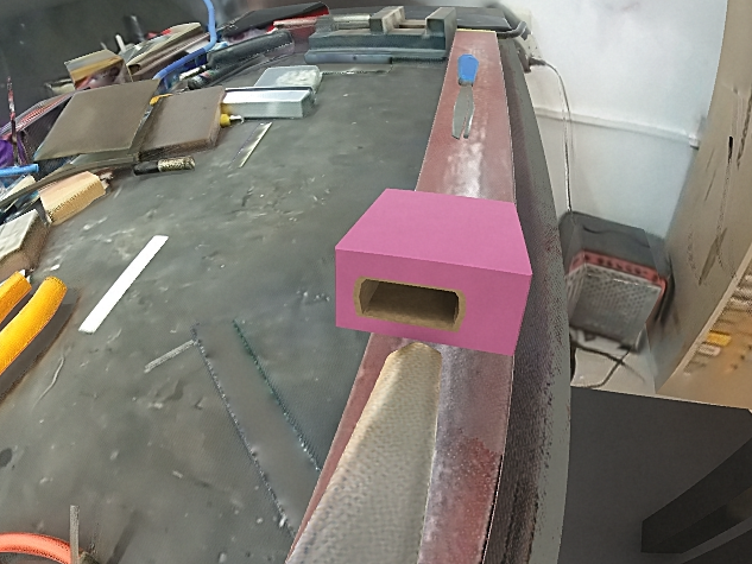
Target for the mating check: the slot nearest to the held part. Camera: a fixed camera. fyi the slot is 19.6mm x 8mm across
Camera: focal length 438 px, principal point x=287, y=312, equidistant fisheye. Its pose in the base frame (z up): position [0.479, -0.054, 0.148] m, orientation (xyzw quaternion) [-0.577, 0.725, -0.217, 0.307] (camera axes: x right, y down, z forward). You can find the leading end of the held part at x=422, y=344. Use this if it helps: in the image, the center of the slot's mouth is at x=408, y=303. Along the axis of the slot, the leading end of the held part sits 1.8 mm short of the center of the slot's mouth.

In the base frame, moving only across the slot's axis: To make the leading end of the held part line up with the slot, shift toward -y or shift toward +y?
+y

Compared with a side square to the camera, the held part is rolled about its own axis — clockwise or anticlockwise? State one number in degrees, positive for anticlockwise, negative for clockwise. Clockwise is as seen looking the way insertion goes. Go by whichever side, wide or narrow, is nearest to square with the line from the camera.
+5

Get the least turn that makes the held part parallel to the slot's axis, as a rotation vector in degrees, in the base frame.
[0, 1, -1]

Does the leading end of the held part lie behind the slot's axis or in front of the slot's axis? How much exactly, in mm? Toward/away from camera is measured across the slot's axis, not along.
Behind, 6.8 mm

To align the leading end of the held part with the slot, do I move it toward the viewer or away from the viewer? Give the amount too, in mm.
Toward, 6.8 mm

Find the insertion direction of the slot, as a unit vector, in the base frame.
[0.82, -0.47, -0.32]

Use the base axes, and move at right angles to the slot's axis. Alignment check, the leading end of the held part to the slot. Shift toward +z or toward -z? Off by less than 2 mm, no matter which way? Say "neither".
+z

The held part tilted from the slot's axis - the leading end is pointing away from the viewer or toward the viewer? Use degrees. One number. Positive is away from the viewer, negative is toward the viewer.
-1

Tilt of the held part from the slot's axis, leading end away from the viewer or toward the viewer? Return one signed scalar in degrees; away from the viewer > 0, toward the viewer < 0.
-1

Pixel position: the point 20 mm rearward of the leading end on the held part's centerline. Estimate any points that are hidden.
x=403, y=414

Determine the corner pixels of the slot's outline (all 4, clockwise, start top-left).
x=359, y=278, x=461, y=292, x=456, y=329, x=358, y=314

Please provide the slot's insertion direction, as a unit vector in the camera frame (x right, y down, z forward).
[0.40, -0.47, 0.79]

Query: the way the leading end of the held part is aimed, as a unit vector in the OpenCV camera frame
[0.39, -0.49, 0.78]

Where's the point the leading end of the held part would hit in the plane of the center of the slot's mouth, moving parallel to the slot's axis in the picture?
x=423, y=340
